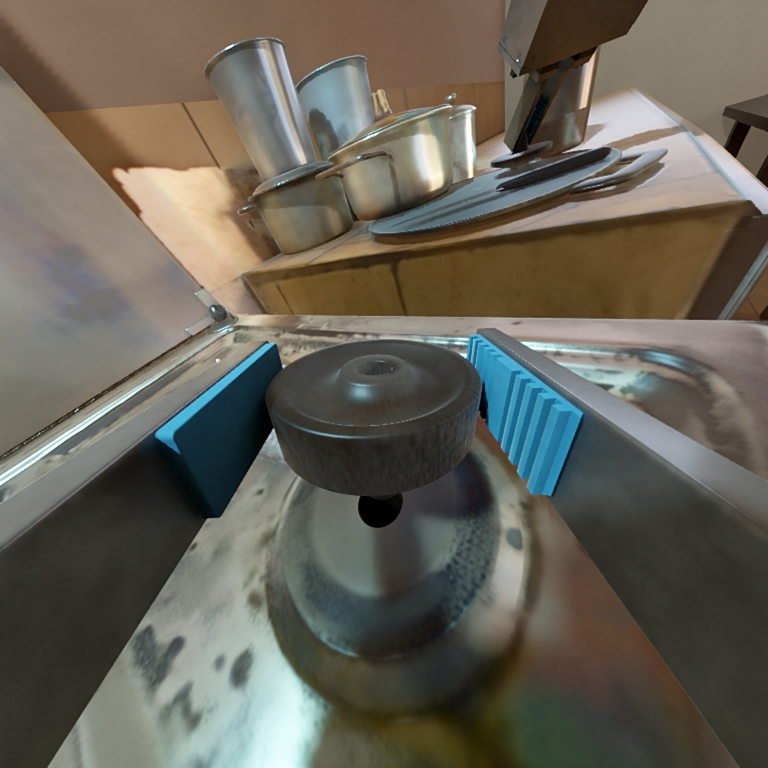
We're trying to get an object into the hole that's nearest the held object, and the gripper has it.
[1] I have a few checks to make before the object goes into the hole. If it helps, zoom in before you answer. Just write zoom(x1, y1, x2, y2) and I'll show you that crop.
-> zoom(240, 340, 490, 590)
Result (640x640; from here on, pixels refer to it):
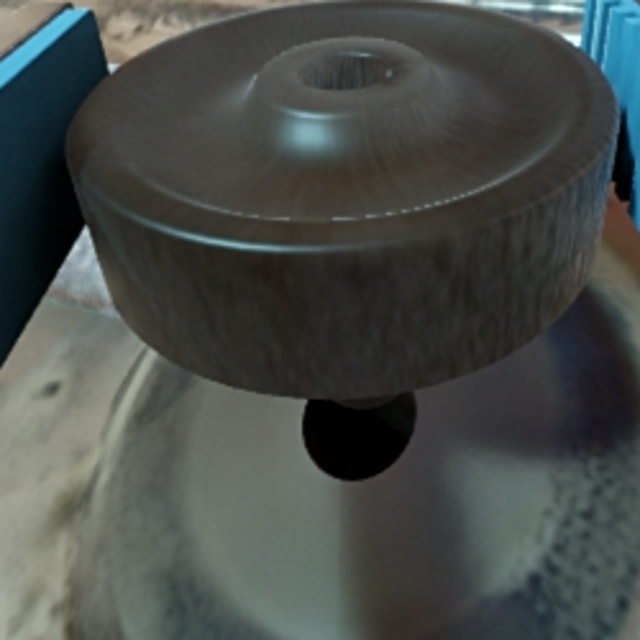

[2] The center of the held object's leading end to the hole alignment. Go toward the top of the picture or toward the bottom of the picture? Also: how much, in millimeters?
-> down, 0.3 mm

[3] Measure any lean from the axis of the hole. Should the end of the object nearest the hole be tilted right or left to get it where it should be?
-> right

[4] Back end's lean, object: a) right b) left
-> a

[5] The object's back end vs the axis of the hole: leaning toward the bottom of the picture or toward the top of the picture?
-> up

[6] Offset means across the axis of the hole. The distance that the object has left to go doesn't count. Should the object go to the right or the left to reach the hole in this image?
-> The left

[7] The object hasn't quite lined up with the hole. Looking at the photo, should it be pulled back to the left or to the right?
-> It should be pulled back to the left.

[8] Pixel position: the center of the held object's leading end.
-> (364, 372)

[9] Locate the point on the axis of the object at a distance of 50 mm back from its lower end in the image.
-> (344, 96)

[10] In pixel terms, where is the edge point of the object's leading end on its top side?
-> (365, 336)

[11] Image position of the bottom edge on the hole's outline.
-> (357, 481)

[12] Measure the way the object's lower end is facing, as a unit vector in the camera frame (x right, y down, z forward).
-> [0.05, 0.88, 0.47]

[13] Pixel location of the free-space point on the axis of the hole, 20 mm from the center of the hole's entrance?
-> (320, 362)

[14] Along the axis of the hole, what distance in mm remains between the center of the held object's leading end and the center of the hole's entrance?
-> 14.3 mm

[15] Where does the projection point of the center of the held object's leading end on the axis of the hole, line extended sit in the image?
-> (332, 378)

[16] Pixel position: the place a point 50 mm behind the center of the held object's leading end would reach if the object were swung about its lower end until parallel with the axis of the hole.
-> (234, 167)

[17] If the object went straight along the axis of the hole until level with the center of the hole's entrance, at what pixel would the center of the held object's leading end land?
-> (388, 409)

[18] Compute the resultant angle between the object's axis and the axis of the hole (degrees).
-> 19 degrees
